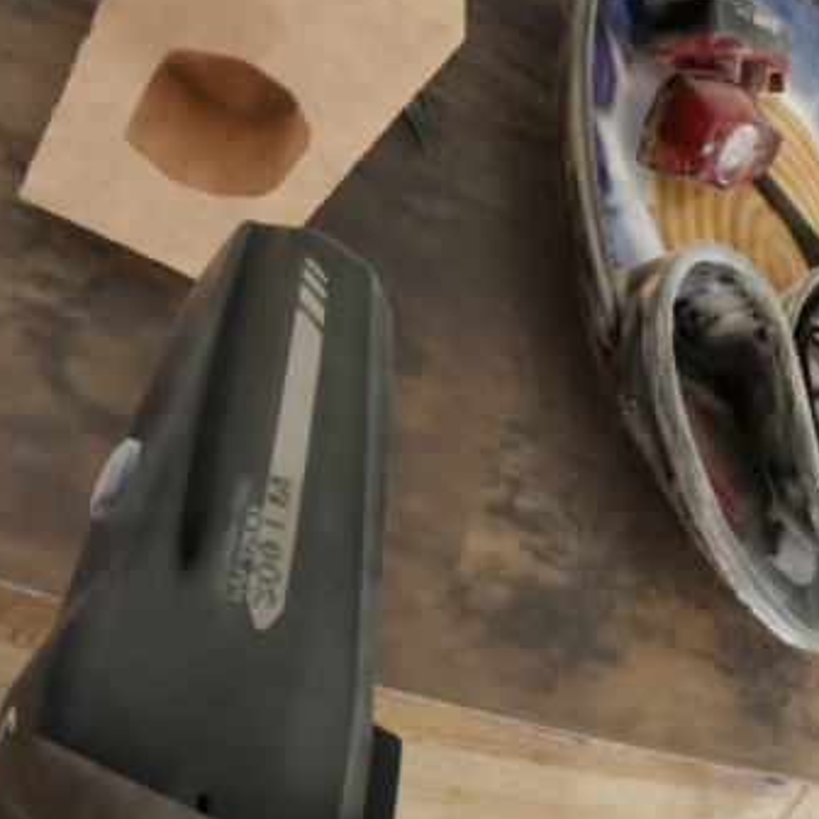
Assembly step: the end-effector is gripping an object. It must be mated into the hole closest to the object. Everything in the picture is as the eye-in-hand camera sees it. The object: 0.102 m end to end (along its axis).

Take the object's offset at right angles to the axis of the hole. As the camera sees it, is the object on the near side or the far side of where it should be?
the near side
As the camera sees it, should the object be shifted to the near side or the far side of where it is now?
the far side
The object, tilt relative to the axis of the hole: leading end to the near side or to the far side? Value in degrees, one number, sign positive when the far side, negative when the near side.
6
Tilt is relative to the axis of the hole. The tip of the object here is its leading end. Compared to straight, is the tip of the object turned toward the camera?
No
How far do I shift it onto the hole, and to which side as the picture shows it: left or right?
17.3 mm to the left
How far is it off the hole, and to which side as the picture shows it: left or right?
17.3 mm to the right
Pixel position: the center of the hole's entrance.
[214, 127]
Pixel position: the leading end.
[283, 295]
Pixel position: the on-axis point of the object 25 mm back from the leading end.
[255, 430]
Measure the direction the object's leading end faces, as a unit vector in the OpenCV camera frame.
[0.19, -0.80, 0.57]
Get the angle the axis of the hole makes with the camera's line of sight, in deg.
39
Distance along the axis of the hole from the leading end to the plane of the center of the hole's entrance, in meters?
0.0380 m
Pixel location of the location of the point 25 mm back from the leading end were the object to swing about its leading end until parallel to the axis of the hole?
[250, 442]
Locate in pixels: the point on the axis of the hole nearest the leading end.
[159, 284]
